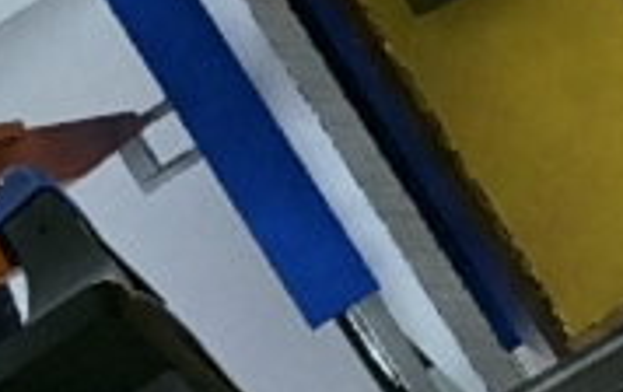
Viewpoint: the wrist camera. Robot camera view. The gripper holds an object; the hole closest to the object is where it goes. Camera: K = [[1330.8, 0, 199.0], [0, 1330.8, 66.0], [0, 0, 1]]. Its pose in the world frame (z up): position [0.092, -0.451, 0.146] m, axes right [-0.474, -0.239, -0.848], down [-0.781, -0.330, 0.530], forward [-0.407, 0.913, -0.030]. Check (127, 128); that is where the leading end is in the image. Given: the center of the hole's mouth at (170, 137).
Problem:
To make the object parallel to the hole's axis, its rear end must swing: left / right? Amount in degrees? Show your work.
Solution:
Leading end at (127, 128)
50 mm back along its center line: (49, 145)
If it were straight, that would be at (117, 133)
The difference has a component of 68.3 px left
At about 5.35 px/mm, that's 68.3 / 5.35 = 12.8 mm
Its rear end leans asin(12.8 / 50) = 15° that way, so its leading end points right
Answer: right, 15°

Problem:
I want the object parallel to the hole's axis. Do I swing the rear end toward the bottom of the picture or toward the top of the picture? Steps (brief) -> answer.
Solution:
Leading end at (127, 128)
50 mm back along its center line: (49, 145)
If it were straight, that would be at (117, 133)
The difference has a component of 12.2 px toward the bottom of the picture
At about 5.35 px/mm, that's 12.2 / 5.35 = 2.3 mm
Its rear end leans asin(2.3 / 50) = 3° that way, so its leading end points toward the top of the picture
Answer: up

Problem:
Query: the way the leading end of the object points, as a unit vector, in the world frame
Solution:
[-0.49, 0.84, -0.24]

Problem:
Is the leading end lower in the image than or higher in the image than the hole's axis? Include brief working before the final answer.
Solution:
Leading end at (127, 128), hole at (170, 137)
Gap along the axis ≈ 1.8 mm
Pushed straight in, it lands at (127, 128)
Its miss has a component of 8.6 px toward the top of the picture
Scale that way ≈ 4.44 px/mm
Offset = 8.6 / 4.44 = 1.9 mm
Answer: higher

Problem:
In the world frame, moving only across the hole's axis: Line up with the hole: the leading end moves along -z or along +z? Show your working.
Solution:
Move right ≈ 9.8 mm, along [-0.48, -0.22, -0.85]
Move toward the bottom of the picture ≈ 1.9 mm, along [-0.77, -0.36, 0.53]
z: 9.8 × -0.85 + 1.9 × 0.53 = -7.3 mm
Answer: -z

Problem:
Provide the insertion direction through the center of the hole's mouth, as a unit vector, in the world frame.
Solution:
[-0.42, 0.91, 0.00]
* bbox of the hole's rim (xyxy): [137, 105, 203, 169]
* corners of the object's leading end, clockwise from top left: (106, 128), (135, 109), (147, 128), (119, 148)
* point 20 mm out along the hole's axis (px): (170, 139)
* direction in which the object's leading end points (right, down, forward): [0.24, -0.02, 0.97]
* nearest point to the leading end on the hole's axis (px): (170, 137)
